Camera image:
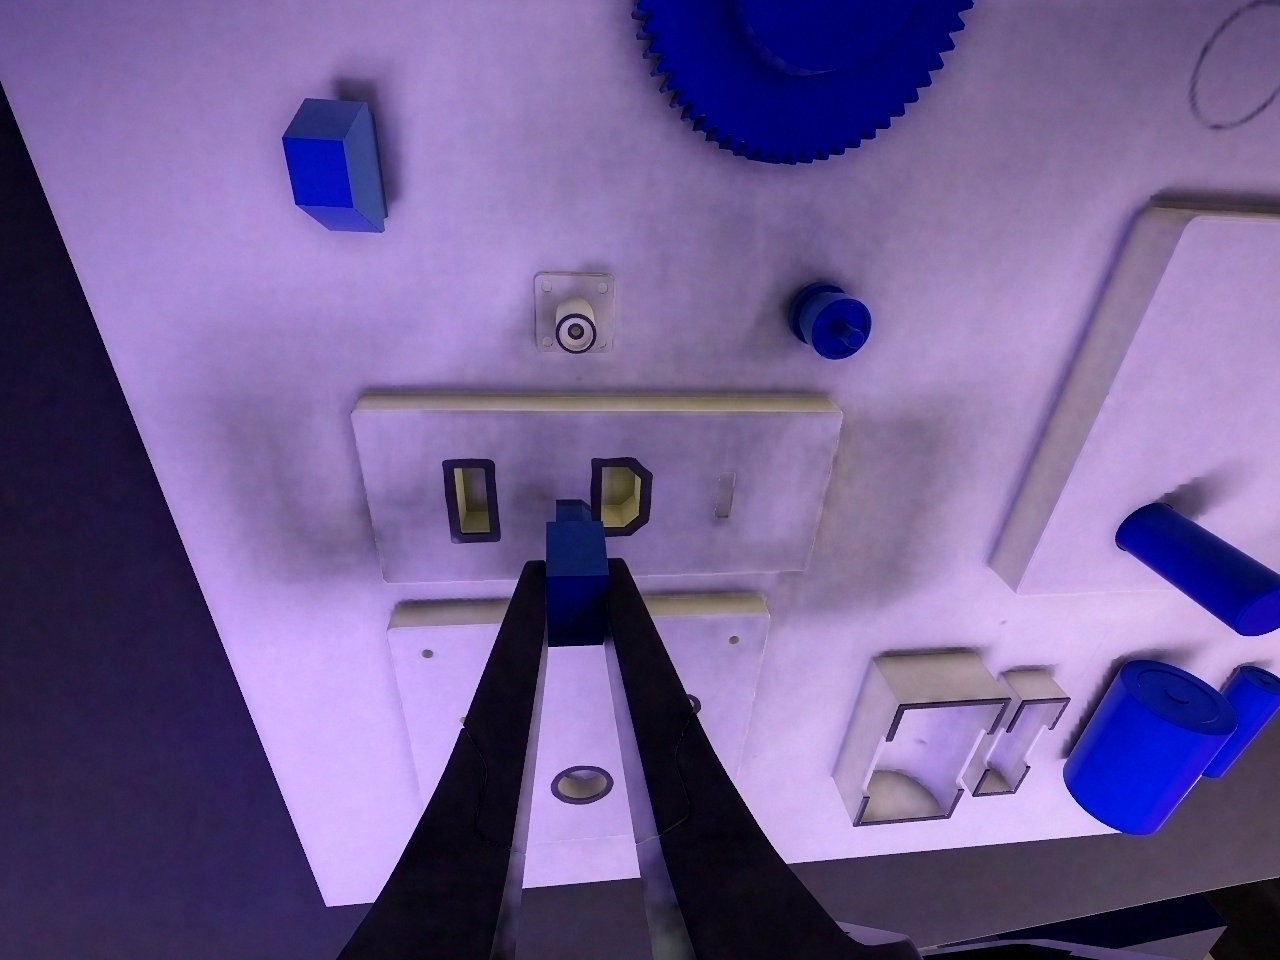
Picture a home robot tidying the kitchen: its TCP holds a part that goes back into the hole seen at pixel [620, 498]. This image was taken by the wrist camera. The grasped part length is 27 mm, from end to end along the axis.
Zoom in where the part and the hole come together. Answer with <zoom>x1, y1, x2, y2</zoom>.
<zoom>450, 450, 690, 690</zoom>
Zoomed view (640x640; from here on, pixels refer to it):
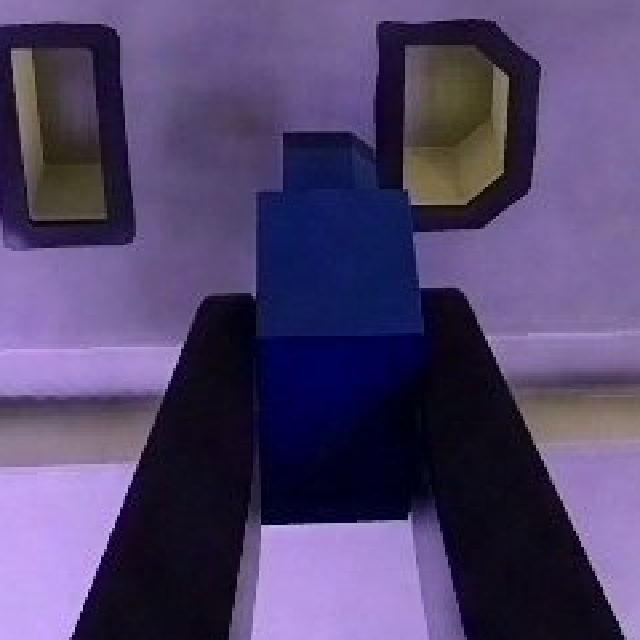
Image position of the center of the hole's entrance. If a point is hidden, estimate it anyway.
[455, 130]
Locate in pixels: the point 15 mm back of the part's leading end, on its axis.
[331, 324]
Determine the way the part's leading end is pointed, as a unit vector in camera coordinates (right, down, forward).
[-0.12, -0.59, 0.80]
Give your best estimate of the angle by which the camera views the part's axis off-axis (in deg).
40
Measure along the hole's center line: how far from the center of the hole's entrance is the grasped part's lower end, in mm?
12 mm
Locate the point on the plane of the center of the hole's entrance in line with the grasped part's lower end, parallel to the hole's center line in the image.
[324, 135]
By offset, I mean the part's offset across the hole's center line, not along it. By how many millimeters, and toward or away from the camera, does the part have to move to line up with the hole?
1 mm away from the camera.
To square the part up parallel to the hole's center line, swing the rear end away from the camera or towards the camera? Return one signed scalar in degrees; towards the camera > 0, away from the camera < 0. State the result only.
6
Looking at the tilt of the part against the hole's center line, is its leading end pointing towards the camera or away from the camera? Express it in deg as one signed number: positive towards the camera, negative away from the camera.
6
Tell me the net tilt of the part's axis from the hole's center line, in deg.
6
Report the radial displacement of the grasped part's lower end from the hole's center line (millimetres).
12
